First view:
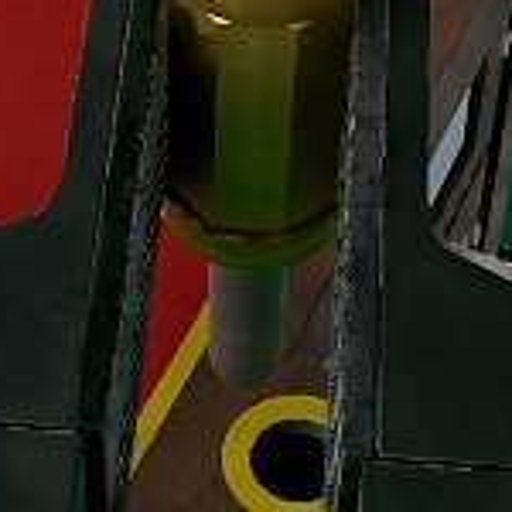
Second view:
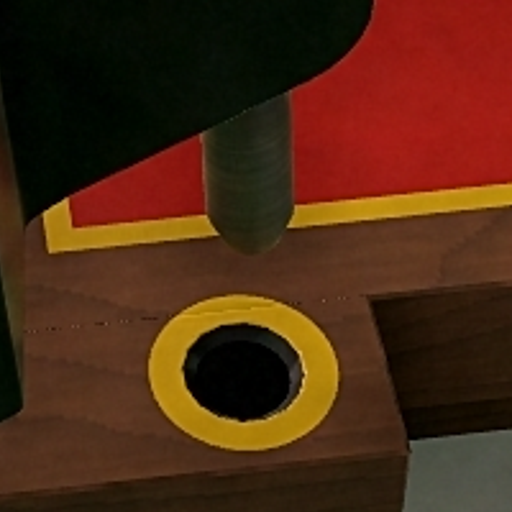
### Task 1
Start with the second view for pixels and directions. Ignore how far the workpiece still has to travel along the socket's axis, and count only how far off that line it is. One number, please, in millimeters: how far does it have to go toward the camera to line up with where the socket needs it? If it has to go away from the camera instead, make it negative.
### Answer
+6.0 mm

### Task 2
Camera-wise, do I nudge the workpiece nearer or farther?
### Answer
nearer

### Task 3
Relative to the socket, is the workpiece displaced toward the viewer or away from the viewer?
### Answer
Away from the viewer

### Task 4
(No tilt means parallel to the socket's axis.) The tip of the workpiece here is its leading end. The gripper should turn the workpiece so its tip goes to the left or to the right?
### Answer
So the tip goes to the left.

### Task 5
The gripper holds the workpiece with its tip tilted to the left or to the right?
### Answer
The tip is tilted to the right.

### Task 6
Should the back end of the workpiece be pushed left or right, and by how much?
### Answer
Right, 4°

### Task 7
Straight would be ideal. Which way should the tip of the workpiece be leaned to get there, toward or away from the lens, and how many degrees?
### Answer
Toward the lens, 3°

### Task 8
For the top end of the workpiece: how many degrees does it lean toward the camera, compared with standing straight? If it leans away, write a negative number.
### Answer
+3°

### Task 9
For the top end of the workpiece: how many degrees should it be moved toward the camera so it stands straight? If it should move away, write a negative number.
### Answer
-3°
